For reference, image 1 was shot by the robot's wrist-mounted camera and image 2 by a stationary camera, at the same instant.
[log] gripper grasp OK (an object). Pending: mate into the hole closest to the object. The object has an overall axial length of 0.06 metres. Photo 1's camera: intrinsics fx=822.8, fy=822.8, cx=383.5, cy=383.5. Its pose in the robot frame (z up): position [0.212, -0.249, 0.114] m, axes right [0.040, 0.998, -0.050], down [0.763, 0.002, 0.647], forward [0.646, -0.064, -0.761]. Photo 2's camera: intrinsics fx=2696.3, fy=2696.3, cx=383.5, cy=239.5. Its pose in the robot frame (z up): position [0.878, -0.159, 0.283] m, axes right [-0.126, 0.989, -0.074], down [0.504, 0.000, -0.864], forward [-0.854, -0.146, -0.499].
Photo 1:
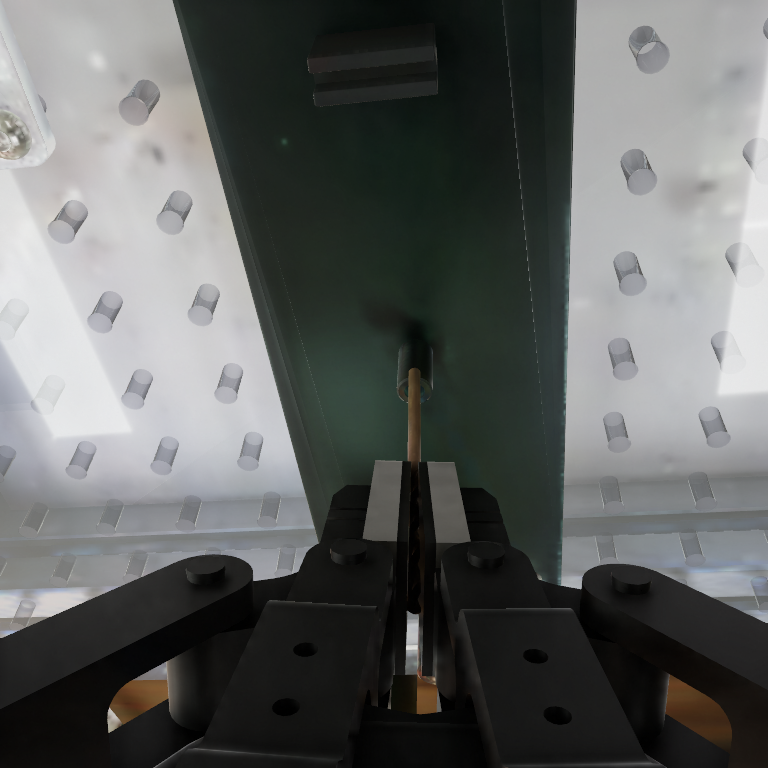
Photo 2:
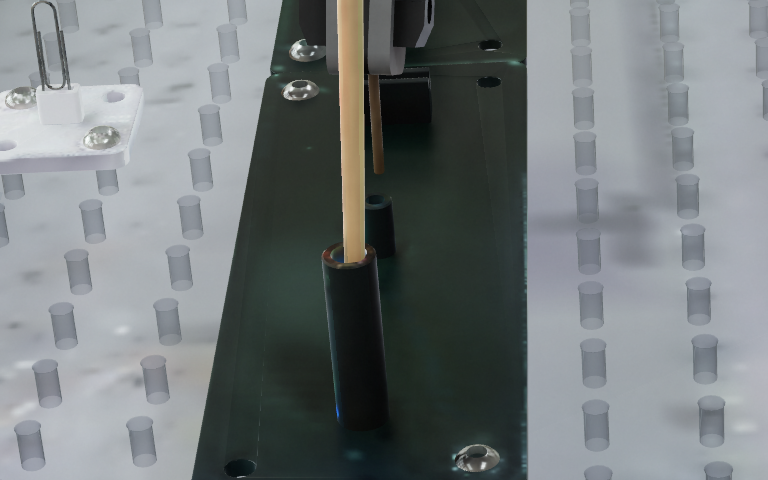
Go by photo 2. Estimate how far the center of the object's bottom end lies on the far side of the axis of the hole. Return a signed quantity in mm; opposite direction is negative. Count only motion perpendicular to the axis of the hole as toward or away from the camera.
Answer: 8.0
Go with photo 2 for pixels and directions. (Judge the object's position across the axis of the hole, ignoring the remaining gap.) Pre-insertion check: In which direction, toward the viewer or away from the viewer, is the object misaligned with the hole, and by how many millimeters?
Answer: Away from the viewer, 8.0 mm
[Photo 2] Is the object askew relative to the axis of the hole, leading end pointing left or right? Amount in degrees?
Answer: 1° left
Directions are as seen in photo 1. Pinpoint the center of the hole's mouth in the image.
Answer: (414, 391)
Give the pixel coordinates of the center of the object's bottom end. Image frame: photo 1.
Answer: (414, 371)
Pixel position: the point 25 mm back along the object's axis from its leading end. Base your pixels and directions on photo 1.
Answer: (414, 455)
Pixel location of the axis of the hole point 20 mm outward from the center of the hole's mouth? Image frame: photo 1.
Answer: (412, 456)
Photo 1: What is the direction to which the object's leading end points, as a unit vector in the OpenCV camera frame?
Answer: [0.03, -0.65, 0.76]
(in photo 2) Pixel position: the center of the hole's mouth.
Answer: (375, 199)
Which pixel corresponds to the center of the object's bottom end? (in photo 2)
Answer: (379, 172)
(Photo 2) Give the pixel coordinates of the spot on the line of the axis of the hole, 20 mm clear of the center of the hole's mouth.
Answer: (368, 124)
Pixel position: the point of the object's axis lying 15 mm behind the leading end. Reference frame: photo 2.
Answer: (375, 116)
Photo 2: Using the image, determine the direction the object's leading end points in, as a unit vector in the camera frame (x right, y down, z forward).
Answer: [0.05, 0.86, 0.50]
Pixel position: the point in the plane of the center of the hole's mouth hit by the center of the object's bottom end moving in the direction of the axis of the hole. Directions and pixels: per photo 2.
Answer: (380, 182)
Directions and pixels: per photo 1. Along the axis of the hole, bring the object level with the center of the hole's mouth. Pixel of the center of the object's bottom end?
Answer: (414, 363)
